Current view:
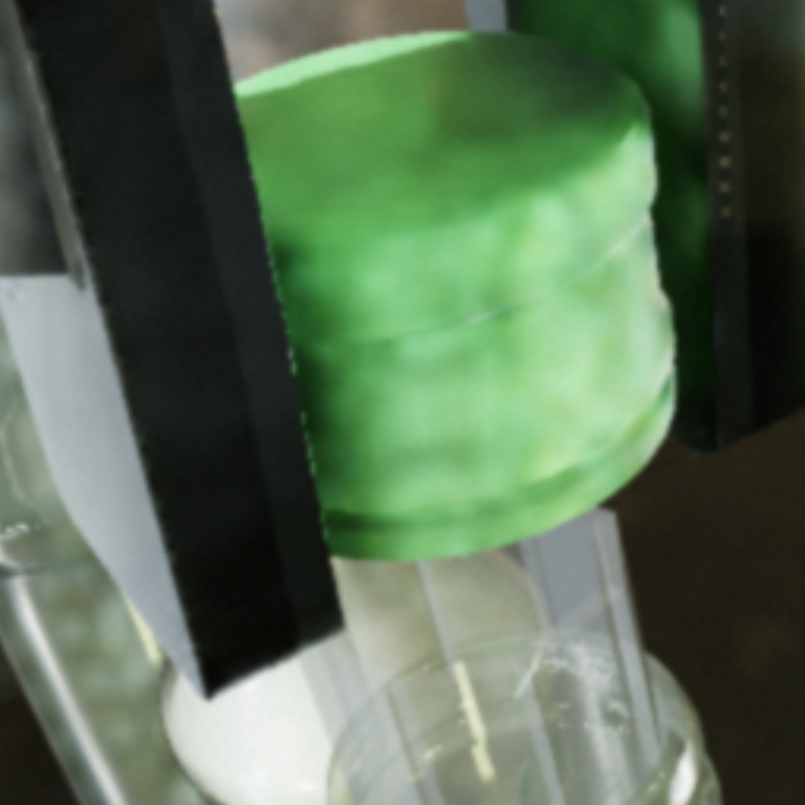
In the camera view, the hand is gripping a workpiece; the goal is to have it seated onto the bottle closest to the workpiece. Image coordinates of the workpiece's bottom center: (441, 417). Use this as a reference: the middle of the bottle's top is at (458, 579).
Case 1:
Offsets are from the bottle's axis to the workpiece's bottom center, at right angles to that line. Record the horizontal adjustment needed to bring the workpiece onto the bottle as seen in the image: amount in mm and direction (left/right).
1.5 mm left
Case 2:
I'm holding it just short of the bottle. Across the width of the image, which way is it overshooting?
To the right.
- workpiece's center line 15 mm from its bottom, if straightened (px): (371, 160)
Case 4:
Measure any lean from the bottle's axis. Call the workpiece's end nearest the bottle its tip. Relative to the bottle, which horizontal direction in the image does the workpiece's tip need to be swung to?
Right
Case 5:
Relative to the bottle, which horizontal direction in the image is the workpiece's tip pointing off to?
Left
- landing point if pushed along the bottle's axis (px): (486, 583)
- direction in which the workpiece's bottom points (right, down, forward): [0.13, 0.80, 0.58]
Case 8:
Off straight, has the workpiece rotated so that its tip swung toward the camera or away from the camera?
Away from the camera
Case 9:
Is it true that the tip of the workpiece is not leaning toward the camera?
Yes
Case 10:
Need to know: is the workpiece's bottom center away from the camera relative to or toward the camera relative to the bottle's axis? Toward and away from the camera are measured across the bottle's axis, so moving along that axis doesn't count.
toward
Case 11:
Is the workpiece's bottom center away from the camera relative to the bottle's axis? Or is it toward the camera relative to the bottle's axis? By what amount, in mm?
toward, 1.1 mm
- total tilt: 5.6°
